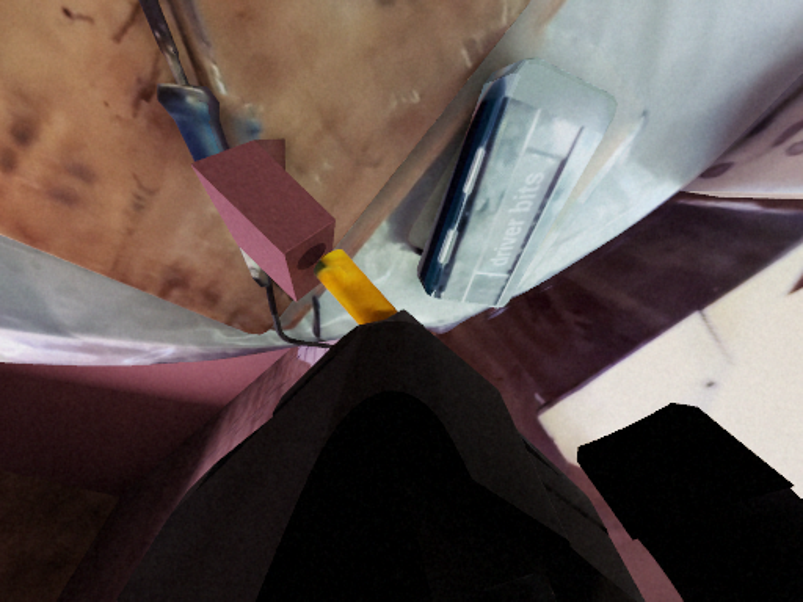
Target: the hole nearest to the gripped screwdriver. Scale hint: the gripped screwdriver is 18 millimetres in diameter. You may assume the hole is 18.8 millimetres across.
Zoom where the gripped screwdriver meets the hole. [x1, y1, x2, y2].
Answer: [260, 160, 420, 320]
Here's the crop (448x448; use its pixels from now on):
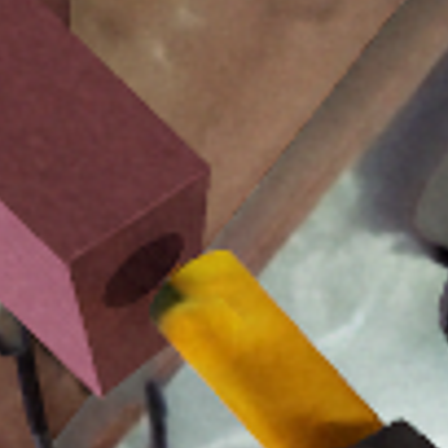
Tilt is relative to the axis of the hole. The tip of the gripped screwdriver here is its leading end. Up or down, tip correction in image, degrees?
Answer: Down 4.1°
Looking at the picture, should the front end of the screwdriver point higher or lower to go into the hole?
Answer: lower
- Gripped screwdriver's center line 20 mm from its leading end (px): [249, 351]
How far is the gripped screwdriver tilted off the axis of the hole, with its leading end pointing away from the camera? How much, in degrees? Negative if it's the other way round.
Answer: +4.5
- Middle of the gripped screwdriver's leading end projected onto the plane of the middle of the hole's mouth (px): [149, 242]
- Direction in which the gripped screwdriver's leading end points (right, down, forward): [-0.67, -0.74, 0.08]
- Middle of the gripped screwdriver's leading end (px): [174, 266]
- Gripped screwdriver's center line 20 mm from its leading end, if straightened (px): [257, 347]
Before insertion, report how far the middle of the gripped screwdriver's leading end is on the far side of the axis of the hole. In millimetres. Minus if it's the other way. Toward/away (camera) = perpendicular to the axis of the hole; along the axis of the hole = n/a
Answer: -8
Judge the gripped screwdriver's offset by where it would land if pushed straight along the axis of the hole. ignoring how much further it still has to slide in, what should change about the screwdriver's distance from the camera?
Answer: make it farther
